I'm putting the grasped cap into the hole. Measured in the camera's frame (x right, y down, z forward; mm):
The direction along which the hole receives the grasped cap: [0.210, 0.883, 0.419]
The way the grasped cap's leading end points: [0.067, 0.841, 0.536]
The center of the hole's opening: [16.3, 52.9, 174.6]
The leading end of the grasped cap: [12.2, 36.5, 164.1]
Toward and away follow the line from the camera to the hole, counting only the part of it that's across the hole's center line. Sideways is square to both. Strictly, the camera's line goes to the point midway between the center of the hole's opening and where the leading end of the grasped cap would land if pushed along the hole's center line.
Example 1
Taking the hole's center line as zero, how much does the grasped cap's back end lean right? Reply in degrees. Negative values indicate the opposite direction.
8
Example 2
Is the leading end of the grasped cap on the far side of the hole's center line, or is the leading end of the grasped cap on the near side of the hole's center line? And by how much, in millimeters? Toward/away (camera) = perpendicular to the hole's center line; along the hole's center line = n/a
2.4 mm to the near side
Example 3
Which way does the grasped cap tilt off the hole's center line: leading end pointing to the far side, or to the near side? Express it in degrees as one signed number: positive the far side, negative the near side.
8
